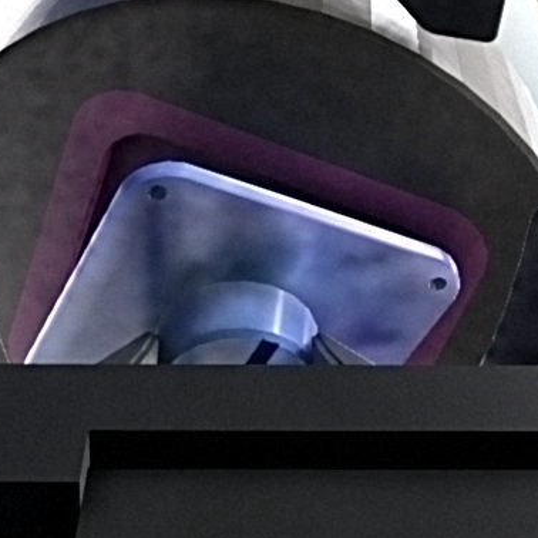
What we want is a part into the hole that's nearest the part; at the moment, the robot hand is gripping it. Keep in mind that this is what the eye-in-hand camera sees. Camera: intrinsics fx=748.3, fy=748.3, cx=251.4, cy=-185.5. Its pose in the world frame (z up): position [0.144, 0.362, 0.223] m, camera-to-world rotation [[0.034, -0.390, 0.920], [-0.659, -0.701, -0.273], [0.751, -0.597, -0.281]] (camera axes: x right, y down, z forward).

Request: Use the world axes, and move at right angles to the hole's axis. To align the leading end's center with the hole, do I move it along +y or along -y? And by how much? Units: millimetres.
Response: -y, 4 mm
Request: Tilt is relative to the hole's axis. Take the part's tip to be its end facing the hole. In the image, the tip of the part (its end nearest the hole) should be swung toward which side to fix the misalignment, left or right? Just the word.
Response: right
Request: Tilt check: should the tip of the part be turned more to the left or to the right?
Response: right
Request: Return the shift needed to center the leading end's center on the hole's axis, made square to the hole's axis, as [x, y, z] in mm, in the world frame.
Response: [-0.7, -4.3, -7.9]
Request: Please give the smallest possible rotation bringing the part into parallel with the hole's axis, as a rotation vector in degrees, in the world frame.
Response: [-1, -4, -10]
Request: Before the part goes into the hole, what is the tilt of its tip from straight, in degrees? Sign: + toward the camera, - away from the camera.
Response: +4°
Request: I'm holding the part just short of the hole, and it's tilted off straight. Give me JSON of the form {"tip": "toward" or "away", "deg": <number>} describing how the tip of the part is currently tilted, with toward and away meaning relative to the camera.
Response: {"tip": "toward", "deg": 4}
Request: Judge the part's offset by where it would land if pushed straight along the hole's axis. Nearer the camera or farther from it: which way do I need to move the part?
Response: Farther from it.
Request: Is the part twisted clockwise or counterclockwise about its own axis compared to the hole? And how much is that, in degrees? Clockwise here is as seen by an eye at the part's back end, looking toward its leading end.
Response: Clockwise, 8°
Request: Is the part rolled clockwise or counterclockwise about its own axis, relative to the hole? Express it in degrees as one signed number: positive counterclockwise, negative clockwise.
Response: -8
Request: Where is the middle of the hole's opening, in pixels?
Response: (228, 308)
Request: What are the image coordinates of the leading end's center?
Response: (236, 321)
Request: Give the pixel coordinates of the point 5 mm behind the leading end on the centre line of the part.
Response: (236, 349)
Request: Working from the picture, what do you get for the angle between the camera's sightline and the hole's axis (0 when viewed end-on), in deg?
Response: 50°
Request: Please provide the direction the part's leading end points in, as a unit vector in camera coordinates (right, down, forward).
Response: [-0.03, -0.36, 0.93]
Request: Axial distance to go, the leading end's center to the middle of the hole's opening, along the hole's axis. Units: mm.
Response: 10 mm
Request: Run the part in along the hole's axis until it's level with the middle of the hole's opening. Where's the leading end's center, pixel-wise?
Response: (244, 277)
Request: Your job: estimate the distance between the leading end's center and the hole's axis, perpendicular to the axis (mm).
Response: 9 mm
